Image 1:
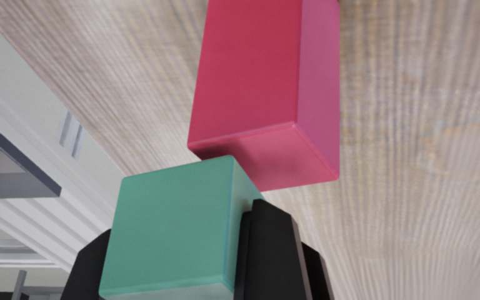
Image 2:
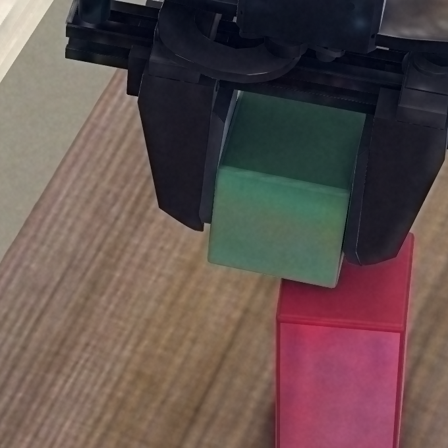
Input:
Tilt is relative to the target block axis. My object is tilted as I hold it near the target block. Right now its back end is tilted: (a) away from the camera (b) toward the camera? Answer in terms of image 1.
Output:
b

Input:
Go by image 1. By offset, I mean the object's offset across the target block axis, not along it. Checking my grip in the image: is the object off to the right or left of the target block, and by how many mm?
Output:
Left, 14.6 mm

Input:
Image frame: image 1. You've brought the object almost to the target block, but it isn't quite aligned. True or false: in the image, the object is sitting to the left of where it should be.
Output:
True

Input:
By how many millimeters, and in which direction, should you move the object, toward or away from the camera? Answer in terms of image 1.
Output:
4.6 mm toward the camera

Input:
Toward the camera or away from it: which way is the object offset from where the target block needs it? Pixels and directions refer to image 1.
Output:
Away

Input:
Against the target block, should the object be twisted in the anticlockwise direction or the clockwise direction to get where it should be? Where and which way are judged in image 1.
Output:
anticlockwise
